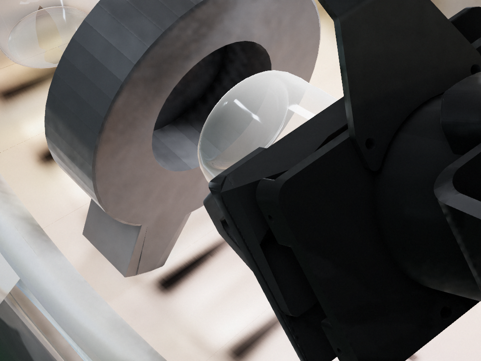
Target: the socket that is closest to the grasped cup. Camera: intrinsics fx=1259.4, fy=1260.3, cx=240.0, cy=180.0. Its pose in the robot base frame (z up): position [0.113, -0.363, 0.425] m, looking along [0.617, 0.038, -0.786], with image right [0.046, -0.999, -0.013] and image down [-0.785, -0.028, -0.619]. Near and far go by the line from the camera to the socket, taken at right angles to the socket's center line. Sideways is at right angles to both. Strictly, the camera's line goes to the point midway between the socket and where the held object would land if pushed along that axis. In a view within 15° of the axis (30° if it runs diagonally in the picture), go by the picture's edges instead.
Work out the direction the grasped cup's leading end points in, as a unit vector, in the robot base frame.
[0.75, 0.66, -0.07]
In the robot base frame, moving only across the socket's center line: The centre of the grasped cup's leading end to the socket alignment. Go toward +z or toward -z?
-z
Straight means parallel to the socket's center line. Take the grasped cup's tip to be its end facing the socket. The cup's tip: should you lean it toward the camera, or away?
toward
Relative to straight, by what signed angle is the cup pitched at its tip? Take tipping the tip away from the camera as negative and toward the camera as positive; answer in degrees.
-5°
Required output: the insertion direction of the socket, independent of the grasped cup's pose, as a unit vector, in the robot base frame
[0.72, 0.69, 0.00]
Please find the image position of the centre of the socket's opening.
(213, 107)
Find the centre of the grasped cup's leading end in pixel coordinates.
(245, 123)
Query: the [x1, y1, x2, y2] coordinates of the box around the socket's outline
[152, 41, 271, 171]
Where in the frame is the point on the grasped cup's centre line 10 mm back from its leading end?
(263, 138)
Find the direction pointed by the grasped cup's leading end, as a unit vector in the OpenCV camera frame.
[-0.62, -0.56, 0.54]
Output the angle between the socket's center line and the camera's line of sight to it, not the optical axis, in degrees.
59
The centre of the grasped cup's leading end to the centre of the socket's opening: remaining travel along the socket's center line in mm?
14.9 mm
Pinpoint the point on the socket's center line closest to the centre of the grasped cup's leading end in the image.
(239, 130)
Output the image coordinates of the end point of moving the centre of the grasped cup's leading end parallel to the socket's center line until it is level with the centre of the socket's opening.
(219, 100)
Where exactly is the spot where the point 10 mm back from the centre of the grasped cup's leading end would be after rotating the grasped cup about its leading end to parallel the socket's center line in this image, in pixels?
(264, 138)
